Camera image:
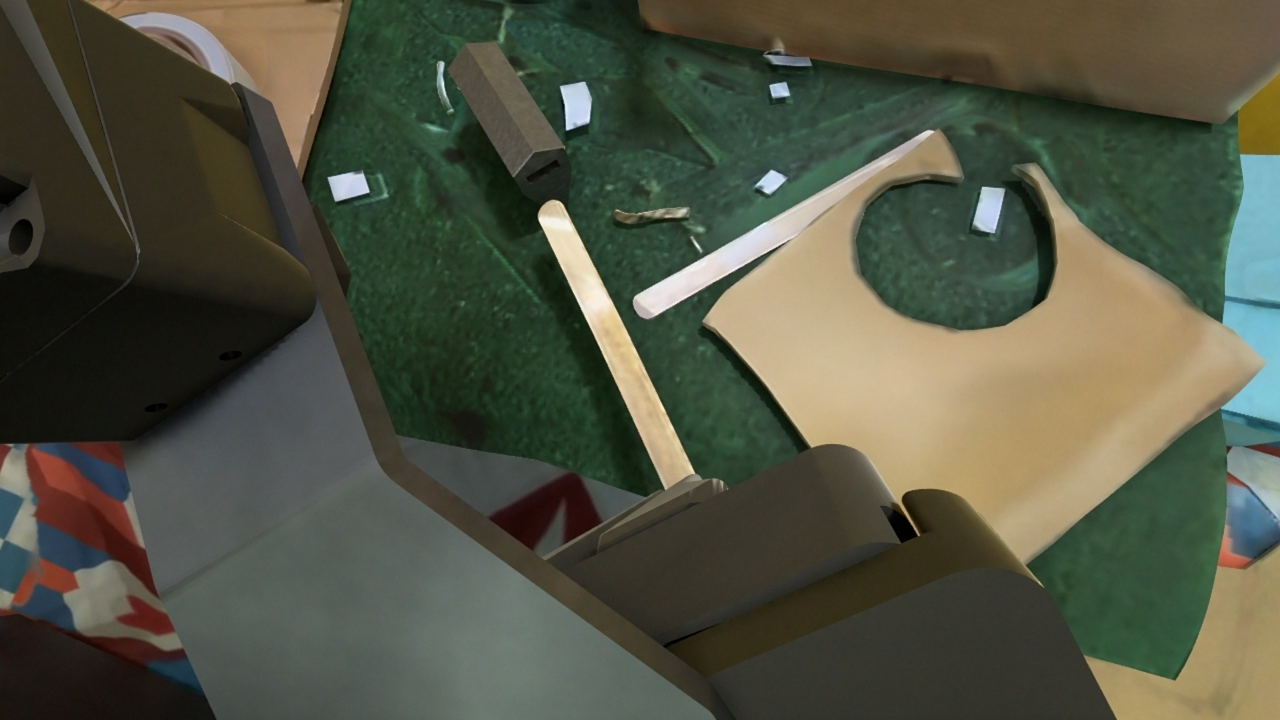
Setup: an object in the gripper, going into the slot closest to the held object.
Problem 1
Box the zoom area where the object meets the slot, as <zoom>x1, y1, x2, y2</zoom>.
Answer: <zoom>490, 100, 680, 290</zoom>
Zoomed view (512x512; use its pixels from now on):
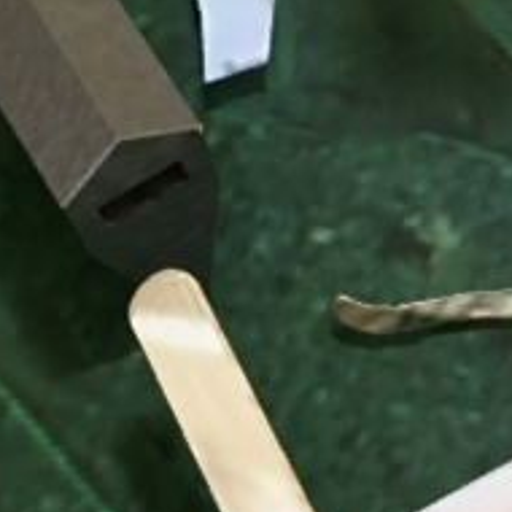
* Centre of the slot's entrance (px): [144, 193]
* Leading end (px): [153, 281]
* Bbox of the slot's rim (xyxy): [96, 158, 191, 228]
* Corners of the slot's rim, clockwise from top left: [96, 208], [182, 158], [191, 179], [107, 228]
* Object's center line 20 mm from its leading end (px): [218, 419]
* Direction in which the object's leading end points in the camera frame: [-0.42, -0.86, 0.30]
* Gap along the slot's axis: 10 mm
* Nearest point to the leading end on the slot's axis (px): [185, 258]
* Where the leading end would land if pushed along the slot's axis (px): [113, 217]
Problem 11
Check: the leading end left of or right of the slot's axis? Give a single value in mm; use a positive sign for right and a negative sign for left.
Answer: -5
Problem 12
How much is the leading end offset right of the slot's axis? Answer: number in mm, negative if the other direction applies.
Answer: -5
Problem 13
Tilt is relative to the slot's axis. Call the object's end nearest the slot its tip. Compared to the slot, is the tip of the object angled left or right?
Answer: Right.
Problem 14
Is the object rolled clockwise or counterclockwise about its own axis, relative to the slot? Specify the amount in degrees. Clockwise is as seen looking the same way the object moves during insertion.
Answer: 22.9° counterclockwise
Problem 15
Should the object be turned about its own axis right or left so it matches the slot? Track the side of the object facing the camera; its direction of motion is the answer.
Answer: Right
